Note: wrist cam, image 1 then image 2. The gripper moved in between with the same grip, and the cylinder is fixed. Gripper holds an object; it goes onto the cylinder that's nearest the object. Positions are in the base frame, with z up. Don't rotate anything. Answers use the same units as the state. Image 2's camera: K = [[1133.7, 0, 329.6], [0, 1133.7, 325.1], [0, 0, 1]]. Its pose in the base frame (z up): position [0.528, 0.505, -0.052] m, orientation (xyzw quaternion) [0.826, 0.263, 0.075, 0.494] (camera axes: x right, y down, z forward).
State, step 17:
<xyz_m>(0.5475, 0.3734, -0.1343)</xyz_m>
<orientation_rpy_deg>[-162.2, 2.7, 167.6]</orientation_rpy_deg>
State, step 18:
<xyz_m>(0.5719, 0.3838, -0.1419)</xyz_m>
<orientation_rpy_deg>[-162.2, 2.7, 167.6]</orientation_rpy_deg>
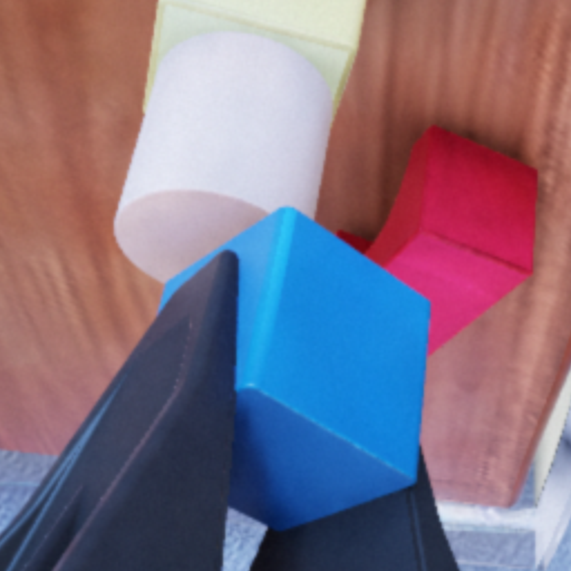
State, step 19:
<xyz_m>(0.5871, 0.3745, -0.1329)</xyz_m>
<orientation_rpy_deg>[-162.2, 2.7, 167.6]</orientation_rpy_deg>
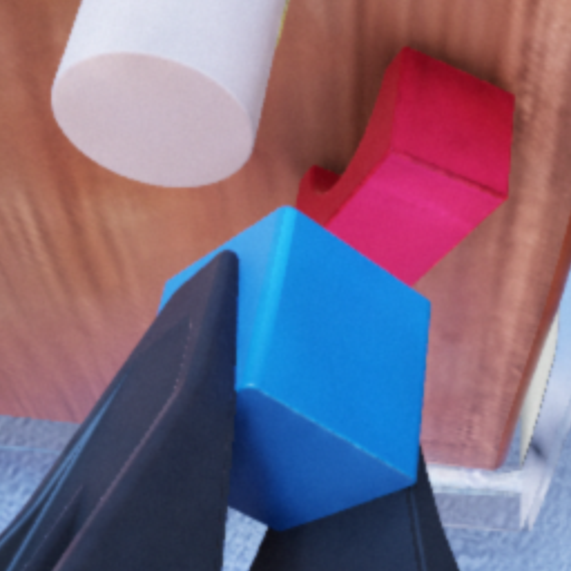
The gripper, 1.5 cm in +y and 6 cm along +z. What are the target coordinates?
(0.5871, 0.3895, -0.0729)

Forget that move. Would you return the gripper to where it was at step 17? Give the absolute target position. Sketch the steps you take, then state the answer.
Now at (0.5871, 0.3745, -0.1329)
Move by (-0.0396, -0.0011, -0.0014)
x: 0.5871 - 0.0396 = 0.5475
y: 0.3745 - 0.0011 = 0.3734
z: -0.1329 - 0.0014 = -0.1343
Answer: (0.5475, 0.3734, -0.1343)
